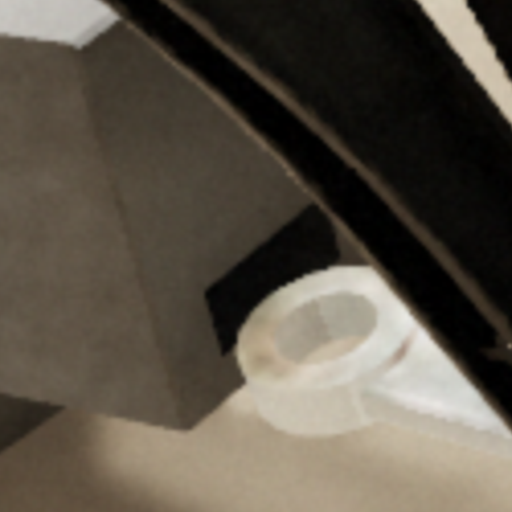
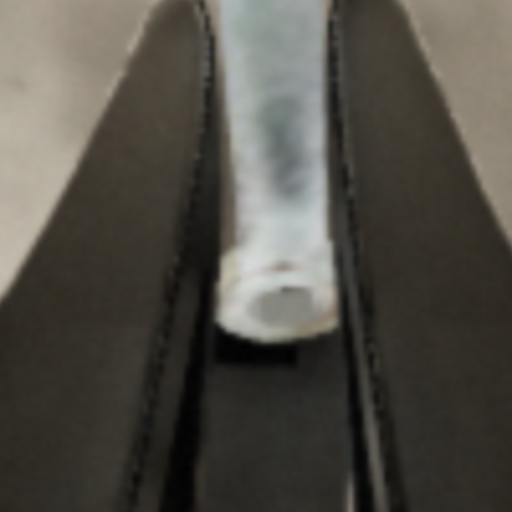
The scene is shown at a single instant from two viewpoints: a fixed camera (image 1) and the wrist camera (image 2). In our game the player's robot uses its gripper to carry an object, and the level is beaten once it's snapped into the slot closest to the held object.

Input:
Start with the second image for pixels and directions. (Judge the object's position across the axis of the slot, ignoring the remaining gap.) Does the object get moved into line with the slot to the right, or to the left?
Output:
left

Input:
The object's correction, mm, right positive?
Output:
-5.8 mm

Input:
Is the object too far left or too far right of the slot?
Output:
right

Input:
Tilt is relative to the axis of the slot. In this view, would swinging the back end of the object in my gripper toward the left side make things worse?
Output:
No

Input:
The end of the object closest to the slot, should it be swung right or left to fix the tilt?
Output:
It should be swung right.

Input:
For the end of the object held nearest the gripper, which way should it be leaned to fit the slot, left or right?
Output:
left

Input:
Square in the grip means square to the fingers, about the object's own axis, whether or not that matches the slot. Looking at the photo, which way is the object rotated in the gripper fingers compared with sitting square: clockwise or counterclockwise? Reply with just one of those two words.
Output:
counterclockwise

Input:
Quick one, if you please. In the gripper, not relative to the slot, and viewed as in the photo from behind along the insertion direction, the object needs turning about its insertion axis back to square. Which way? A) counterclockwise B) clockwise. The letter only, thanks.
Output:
B

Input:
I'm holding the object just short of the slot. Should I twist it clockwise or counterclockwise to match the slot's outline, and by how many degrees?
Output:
Clockwise, 9 degrees.

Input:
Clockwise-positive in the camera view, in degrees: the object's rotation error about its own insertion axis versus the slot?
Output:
-9°

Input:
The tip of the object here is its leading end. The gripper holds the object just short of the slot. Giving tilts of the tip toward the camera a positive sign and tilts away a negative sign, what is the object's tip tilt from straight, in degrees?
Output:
+3°
